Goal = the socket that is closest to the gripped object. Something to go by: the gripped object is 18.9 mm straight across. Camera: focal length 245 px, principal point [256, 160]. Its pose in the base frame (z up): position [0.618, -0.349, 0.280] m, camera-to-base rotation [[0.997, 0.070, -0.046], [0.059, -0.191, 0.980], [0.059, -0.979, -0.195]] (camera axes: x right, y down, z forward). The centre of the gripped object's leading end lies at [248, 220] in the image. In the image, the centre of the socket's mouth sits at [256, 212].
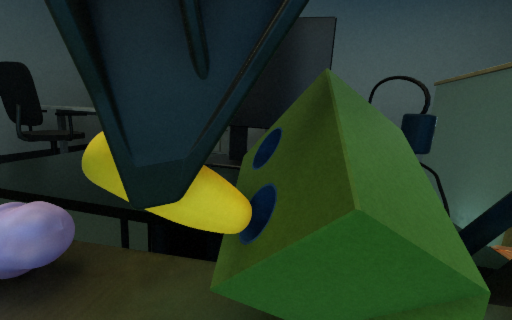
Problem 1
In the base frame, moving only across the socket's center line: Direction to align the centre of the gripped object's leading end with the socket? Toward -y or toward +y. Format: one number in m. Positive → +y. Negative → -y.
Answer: 0.0020

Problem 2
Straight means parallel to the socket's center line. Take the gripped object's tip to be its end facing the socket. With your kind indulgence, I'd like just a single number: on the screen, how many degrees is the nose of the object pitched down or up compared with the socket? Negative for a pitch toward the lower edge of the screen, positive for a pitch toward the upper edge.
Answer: +2°

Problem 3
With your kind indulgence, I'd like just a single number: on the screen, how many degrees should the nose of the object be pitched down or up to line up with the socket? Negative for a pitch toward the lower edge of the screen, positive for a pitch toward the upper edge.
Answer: -2°

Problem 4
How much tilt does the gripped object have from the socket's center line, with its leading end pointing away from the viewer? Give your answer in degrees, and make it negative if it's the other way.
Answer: -7

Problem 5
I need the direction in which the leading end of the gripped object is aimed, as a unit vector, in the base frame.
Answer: [0.89, 0.16, -0.43]

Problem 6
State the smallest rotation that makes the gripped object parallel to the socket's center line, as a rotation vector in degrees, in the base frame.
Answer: [2, 5, 5]

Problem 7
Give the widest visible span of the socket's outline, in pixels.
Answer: 62 px

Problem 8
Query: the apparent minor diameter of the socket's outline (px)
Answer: 25 px

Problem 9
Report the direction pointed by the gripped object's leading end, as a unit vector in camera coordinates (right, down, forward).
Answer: [0.87, 0.46, 0.20]

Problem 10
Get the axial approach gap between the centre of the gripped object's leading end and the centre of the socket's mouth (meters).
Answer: 0.0015 m

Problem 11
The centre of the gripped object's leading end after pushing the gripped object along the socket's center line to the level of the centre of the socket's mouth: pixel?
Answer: [252, 222]

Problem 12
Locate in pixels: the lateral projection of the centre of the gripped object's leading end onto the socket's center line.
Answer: [253, 210]
